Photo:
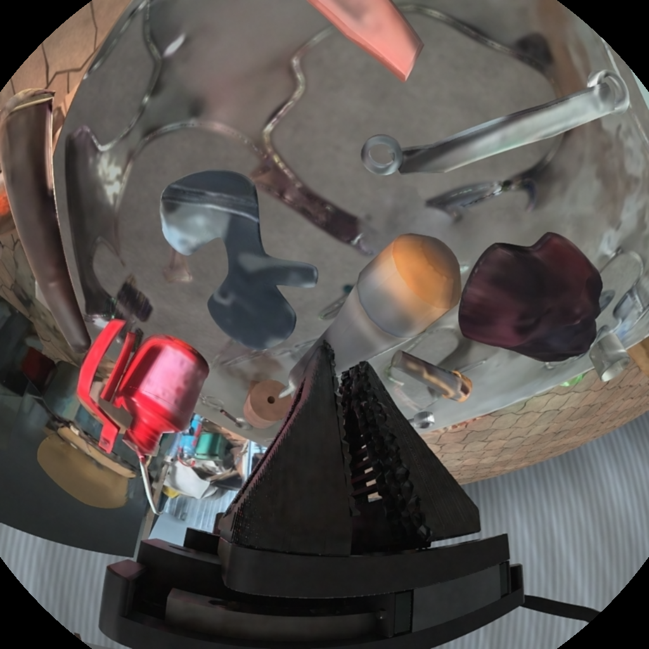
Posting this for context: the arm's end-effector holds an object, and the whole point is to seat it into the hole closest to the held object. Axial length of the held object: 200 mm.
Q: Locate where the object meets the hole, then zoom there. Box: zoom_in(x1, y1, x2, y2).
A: zoom_in(220, 340, 320, 440)
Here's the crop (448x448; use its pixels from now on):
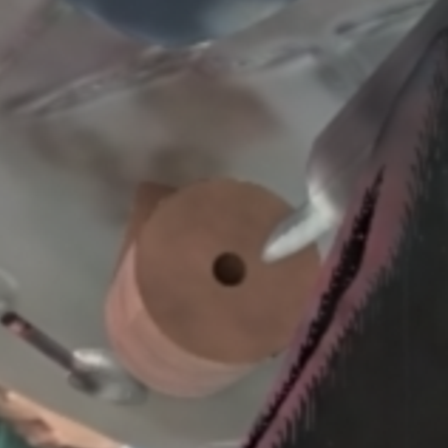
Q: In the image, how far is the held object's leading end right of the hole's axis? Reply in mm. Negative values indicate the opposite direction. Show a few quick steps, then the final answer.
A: Leading end at [267, 255], hole at [229, 269]
Gap along the axis ≈ 19.1 mm
Pushed straight in, it lands at [247, 275]
Its miss has a component of 17.9 px right
Scale that way ≈ 4.69 px/mm
Offset = 17.9 / 4.69 = 3.8 mm
Answer: 3.8
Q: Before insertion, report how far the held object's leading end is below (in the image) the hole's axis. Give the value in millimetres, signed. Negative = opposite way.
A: 0.8
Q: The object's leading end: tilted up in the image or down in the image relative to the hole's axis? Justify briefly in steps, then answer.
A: Leading end at [267, 255]
50 mm back along its center line: [331, 206]
If it were straight, that would be at [336, 185]
The difference has a component of 20.9 px down in the image
At about 5.99 px/mm, that's 20.9 / 5.99 = 3.5 mm
Its tail end leans asin(3.5 / 50) = 4° that way, so its leading end points up in the image
Answer: Up
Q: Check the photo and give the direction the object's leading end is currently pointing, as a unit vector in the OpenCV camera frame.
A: [-0.35, 0.40, 0.85]
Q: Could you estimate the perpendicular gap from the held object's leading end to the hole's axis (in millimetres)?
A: 3.9 mm
